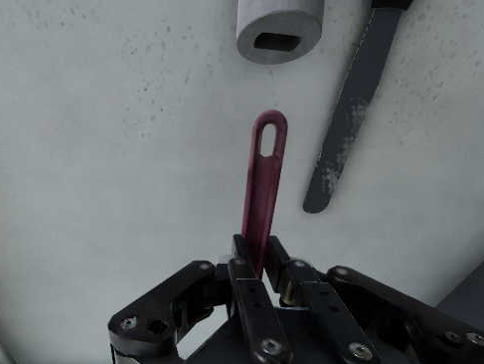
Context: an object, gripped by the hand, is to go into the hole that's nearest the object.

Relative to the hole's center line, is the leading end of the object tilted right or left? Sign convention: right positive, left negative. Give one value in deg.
3

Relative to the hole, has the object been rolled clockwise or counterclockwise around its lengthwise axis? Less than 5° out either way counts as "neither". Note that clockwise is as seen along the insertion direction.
counterclockwise

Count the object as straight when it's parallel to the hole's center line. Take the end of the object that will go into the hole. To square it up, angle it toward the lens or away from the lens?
Away from the lens

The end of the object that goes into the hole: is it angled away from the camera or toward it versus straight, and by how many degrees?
Toward the camera, 14°
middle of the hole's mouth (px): (277, 42)
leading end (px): (272, 109)
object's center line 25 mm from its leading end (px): (266, 157)
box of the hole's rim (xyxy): [253, 32, 301, 51]
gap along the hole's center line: 33.3 mm
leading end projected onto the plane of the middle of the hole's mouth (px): (277, 42)
